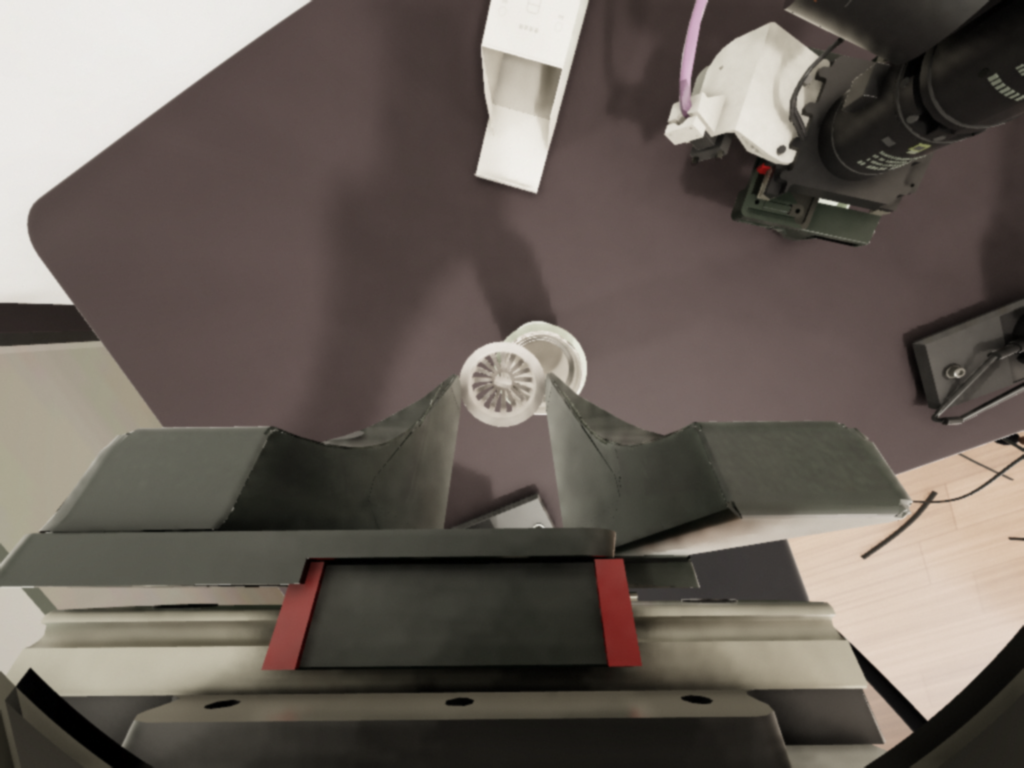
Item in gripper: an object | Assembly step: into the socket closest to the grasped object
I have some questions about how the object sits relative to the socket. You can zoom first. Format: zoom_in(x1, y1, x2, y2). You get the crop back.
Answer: zoom_in(400, 250, 620, 470)
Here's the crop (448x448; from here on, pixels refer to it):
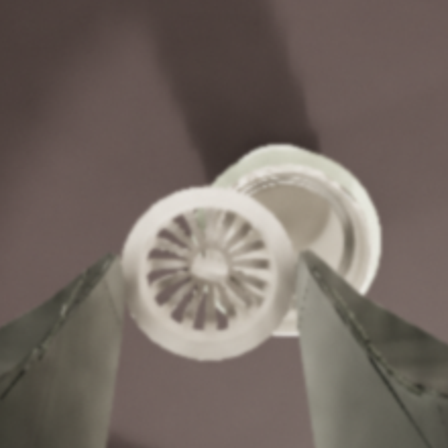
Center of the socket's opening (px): [286, 254]
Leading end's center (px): [210, 263]
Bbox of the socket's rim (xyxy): [205, 173, 367, 331]
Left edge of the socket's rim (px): [205, 253]
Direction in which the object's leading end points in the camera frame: [0.01, -0.20, 0.98]

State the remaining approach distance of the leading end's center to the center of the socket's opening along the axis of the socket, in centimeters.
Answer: Can't tell exactly when looking along the axis: roughly 0.80 to 2.80 cm. A look from the side would settle it.
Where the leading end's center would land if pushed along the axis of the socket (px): [216, 250]

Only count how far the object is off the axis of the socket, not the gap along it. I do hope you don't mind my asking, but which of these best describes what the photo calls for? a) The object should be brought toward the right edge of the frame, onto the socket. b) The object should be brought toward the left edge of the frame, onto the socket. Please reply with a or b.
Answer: a

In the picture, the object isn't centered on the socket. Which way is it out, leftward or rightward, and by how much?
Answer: Leftward, 20.6 mm

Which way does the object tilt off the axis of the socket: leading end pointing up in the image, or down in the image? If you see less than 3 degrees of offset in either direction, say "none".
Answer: none

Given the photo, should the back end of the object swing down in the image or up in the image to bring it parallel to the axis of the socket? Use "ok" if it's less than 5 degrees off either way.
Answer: ok
